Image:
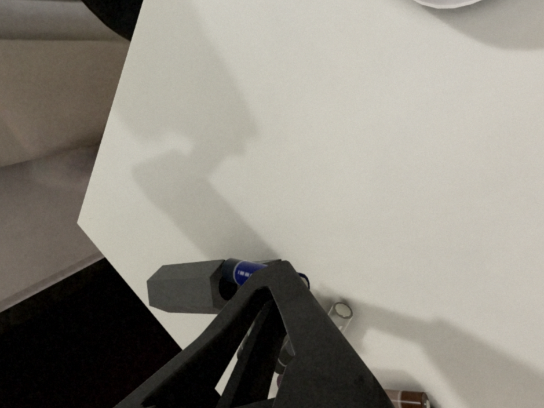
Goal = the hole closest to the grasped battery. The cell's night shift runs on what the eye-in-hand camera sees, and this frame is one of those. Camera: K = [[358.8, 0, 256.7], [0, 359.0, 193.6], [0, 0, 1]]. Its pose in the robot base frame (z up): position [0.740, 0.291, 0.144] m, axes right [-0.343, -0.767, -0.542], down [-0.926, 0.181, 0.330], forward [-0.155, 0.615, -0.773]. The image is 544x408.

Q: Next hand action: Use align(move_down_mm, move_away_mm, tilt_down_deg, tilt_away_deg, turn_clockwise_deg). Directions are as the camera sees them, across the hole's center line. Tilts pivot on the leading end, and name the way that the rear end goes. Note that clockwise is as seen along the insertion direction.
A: align(7.5, 1.7, -11, 14, 0)
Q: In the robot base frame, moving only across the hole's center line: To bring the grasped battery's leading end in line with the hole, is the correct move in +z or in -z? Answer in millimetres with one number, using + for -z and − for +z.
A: -2.0
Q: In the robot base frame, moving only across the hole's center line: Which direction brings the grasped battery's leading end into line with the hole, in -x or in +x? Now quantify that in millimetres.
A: -x, 7.4 mm
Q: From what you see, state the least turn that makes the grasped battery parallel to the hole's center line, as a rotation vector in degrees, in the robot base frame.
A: [17, 0, 3]
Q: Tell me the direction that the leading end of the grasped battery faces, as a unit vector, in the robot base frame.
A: [0.06, 0.95, -0.30]
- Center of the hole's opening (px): (228, 286)
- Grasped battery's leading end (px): (230, 269)
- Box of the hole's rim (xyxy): [218, 273, 237, 300]
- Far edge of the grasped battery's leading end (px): (240, 269)
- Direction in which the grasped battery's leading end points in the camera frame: [-0.59, 0.02, 0.81]
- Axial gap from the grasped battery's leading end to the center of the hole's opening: 3.2 mm
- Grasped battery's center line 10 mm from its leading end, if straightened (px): (247, 267)
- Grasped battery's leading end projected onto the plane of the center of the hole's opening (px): (224, 269)
